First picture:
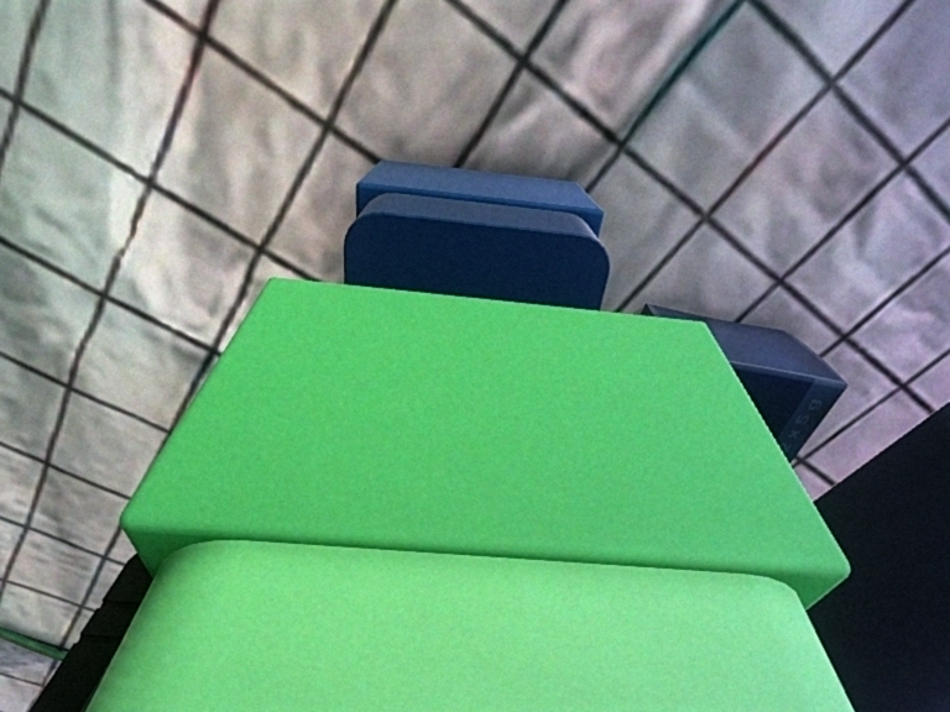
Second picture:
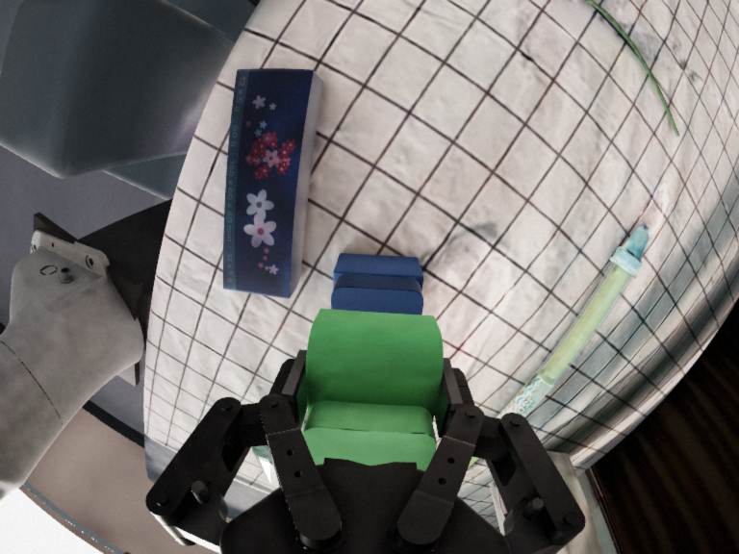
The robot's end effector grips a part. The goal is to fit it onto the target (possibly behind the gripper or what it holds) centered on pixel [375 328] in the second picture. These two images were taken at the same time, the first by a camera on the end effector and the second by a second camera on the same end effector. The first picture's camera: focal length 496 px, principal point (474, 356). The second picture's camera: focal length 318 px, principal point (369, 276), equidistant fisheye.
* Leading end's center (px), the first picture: (469, 443)
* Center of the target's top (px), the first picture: (468, 345)
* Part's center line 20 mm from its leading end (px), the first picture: (467, 546)
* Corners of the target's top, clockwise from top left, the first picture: (341, 206), (621, 237), (565, 450), (345, 431)
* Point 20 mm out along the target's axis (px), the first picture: (467, 390)
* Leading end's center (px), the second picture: (373, 362)
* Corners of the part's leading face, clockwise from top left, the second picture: (319, 307), (434, 315), (420, 407), (320, 400)
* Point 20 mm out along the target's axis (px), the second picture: (375, 346)
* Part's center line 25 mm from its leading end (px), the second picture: (372, 386)
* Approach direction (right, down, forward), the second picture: [0.03, -0.41, 0.91]
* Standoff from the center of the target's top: 36.3 mm
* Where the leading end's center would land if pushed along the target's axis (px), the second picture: (374, 327)
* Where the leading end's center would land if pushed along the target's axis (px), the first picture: (470, 346)
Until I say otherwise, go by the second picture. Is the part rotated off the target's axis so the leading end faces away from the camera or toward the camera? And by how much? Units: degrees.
Away, 9.9 degrees
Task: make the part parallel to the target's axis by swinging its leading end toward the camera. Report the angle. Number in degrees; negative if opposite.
9.9
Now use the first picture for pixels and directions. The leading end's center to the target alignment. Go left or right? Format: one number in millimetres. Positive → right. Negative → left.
-0.5
